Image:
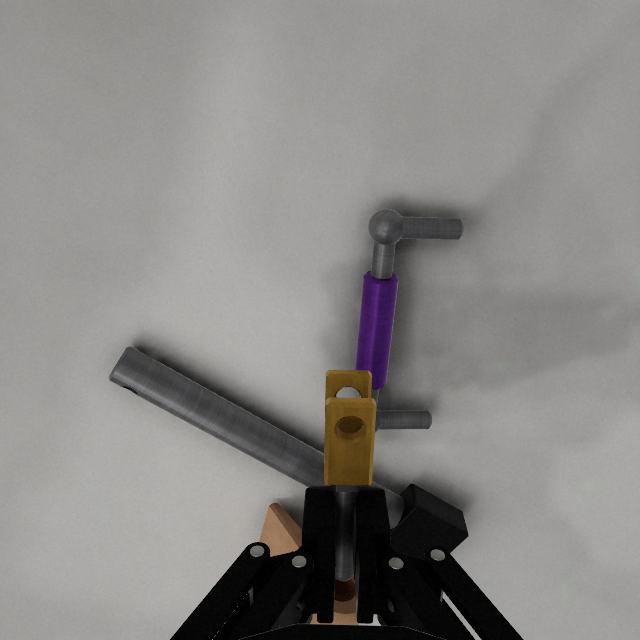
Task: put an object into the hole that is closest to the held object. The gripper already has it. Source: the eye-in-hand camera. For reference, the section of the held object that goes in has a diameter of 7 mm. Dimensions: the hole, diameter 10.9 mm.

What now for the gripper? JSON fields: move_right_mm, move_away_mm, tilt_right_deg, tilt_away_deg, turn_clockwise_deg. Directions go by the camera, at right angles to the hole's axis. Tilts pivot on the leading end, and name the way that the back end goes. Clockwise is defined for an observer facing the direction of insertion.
{"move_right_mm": 0.1, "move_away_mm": 10.2, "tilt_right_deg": 14, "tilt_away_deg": 0, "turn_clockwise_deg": 0}

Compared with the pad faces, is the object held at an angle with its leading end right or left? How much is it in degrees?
0 degrees
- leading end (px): (342, 577)
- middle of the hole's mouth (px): (339, 586)
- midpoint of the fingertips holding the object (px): (344, 496)
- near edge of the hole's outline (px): (334, 599)
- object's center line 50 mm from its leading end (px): (348, 428)
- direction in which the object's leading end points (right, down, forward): [-0.01, 0.92, 0.38]
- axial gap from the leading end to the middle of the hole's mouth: 15 mm
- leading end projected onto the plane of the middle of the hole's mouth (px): (329, 611)
